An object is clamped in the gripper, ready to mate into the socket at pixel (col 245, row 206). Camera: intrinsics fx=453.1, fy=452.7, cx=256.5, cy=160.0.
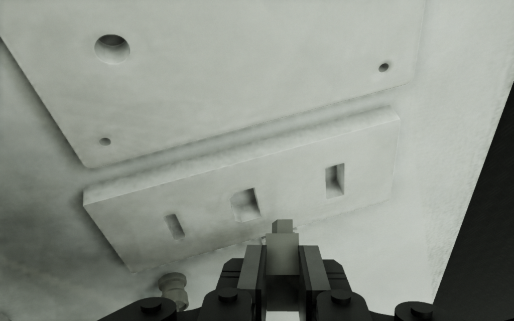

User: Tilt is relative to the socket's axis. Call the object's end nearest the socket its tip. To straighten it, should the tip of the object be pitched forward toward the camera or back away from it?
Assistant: The tip should be pitched forward toward the camera.

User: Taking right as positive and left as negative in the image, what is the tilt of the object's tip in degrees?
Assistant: 14.1°

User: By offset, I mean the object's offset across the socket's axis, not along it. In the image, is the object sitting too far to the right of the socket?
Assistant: Yes

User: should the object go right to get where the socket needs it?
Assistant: no

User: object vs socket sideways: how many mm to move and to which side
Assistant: 10.8 mm, left

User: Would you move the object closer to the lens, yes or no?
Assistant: Yes

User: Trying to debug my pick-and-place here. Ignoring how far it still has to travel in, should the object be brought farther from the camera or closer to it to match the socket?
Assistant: Closer

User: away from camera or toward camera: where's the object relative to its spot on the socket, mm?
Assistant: away from camera, 6.4 mm

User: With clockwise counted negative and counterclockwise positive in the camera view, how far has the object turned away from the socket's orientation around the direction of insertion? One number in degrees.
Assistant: -5.6°

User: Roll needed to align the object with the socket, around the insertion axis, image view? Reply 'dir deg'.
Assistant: ccw 5.6
